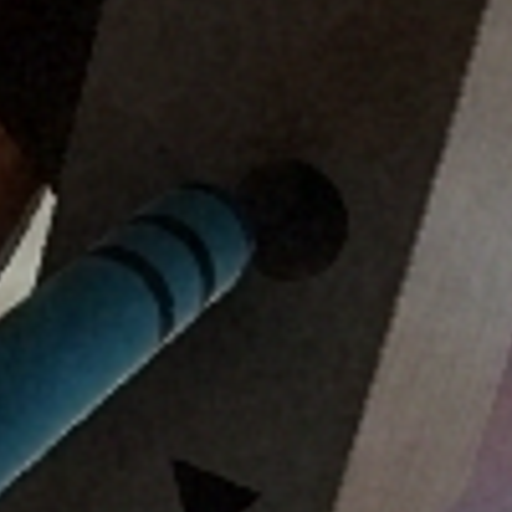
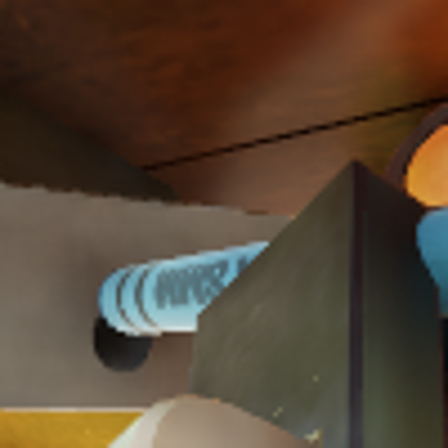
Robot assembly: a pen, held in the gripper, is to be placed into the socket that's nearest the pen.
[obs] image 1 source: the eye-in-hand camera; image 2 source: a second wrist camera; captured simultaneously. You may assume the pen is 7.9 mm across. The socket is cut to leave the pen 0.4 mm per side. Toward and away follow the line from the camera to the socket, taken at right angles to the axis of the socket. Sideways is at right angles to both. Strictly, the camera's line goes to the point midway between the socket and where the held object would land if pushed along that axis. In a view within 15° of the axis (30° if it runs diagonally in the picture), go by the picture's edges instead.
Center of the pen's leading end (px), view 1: (205, 231)
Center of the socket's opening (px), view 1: (287, 220)
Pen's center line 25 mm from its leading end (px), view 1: (34, 372)
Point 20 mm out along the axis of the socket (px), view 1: (175, 272)
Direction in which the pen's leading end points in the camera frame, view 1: [0.52, -0.35, 0.78]
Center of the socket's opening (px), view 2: (122, 337)
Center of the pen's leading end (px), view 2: (126, 300)
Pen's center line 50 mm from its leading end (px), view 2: (332, 277)
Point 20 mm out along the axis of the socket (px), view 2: (216, 335)
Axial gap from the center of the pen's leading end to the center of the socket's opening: 3.5 mm
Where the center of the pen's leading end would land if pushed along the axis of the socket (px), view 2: (111, 301)
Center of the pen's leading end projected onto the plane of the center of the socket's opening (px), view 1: (223, 223)

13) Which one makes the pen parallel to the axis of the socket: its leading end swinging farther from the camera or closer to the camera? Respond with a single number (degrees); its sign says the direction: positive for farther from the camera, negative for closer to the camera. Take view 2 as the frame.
-11

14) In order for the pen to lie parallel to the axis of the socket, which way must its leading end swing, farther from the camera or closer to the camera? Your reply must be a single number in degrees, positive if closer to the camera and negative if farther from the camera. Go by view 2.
11

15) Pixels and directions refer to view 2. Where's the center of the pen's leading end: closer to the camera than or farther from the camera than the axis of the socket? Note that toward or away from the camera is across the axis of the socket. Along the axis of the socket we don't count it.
Closer

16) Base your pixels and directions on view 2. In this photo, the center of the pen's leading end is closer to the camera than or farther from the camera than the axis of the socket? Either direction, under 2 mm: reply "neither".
neither

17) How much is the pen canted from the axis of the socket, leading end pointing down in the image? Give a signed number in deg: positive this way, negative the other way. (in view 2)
0

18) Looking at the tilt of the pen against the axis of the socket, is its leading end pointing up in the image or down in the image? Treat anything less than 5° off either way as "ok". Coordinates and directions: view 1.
Up

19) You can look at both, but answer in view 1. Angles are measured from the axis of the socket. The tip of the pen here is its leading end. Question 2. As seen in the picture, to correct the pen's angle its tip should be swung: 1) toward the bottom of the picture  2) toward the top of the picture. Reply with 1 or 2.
1
